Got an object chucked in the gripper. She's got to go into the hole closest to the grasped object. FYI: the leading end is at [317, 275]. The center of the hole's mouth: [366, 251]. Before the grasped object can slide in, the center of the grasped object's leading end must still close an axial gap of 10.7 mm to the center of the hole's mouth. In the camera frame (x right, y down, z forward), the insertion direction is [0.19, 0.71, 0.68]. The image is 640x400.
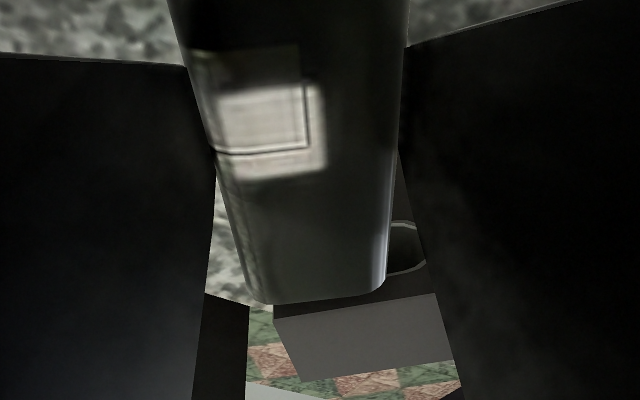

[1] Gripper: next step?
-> Swing the object's tail end 8° left, pivoting on its leading end. Shift the object 10.2 mm right and 11.2 mm to the far side. Then slide it straight in.

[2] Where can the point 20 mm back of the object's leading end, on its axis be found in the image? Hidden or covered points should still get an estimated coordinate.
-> [308, 191]

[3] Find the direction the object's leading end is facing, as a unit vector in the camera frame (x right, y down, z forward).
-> [0.06, 0.72, 0.70]

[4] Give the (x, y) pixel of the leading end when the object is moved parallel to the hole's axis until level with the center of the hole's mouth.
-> [328, 308]
